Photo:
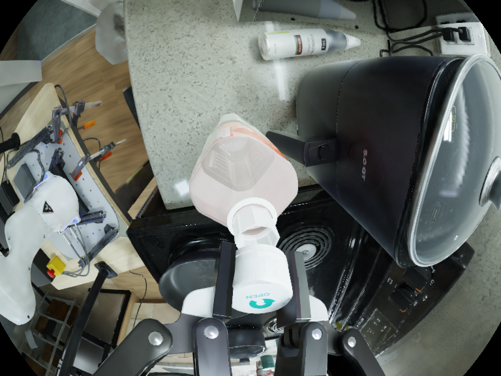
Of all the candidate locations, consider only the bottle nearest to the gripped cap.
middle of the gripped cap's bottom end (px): (257, 264)
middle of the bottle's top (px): (257, 241)
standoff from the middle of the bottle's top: 13.4 mm
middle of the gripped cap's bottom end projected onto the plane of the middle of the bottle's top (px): (253, 247)
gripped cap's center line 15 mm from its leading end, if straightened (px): (262, 288)
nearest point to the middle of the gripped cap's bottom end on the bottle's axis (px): (261, 258)
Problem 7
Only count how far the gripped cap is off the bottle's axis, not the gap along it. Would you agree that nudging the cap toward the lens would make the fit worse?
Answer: No
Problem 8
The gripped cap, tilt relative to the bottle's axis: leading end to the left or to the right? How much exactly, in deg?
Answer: 4° right
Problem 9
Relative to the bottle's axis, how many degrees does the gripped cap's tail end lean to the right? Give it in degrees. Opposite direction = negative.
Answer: -4
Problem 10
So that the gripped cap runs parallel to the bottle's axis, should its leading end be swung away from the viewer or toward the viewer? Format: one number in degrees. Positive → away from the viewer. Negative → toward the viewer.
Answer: 0
